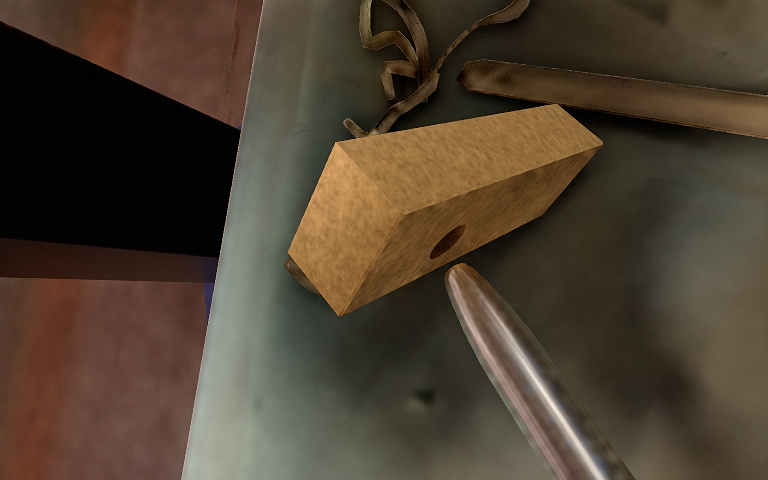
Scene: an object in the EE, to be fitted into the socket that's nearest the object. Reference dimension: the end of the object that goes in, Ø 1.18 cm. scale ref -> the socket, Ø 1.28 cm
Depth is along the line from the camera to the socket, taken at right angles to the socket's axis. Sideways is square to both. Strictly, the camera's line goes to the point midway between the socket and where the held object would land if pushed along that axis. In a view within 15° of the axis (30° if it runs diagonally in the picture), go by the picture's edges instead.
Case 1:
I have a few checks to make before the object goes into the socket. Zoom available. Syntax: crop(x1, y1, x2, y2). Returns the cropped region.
crop(370, 170, 620, 420)
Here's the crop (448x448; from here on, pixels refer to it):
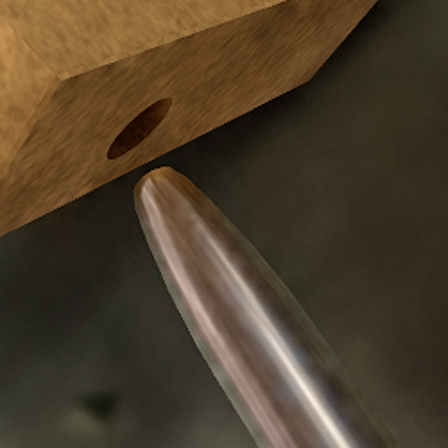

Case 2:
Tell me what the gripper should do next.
Swing the object's tail end 9 deg right and 11 deg farther from the camera, pivoting on its leading end. Shift the object 4 mm right and 1 mm closer to the camera. Then guide it straight in.
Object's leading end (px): (150, 177)
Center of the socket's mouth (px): (139, 129)
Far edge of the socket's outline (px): (146, 137)
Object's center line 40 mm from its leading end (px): (313, 427)
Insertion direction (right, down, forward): [-0.63, -0.70, 0.34]
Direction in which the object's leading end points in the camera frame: [-0.44, -0.75, 0.50]
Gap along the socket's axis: 6 mm
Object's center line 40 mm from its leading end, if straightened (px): (356, 396)
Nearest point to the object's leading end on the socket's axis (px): (168, 159)
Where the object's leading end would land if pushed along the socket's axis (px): (122, 147)
